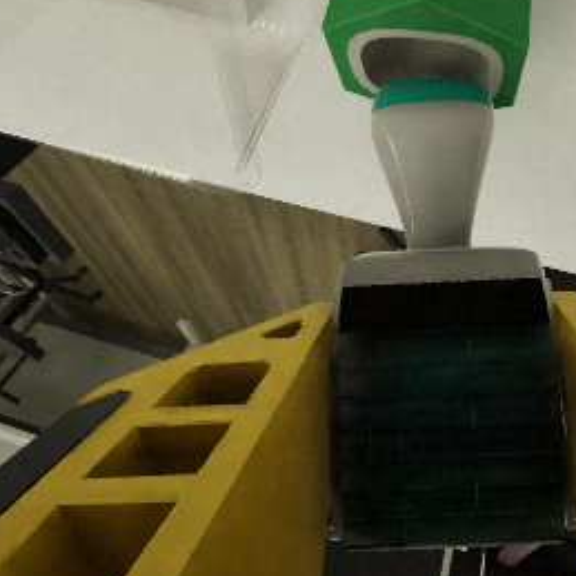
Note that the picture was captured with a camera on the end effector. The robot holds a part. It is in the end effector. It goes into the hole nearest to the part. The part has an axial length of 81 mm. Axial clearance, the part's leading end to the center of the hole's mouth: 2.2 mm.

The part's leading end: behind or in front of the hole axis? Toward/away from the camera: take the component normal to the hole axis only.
Behind

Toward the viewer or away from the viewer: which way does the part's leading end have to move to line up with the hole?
Toward

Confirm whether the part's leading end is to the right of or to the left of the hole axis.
Right

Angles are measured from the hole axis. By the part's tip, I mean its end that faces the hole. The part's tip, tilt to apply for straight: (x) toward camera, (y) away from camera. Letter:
x

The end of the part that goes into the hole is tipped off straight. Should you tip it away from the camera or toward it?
toward
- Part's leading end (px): [431, 92]
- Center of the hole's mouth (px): [424, 71]
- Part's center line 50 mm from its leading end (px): [443, 328]
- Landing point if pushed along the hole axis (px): [432, 84]
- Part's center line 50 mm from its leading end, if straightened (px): [396, 326]
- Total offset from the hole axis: 5 mm
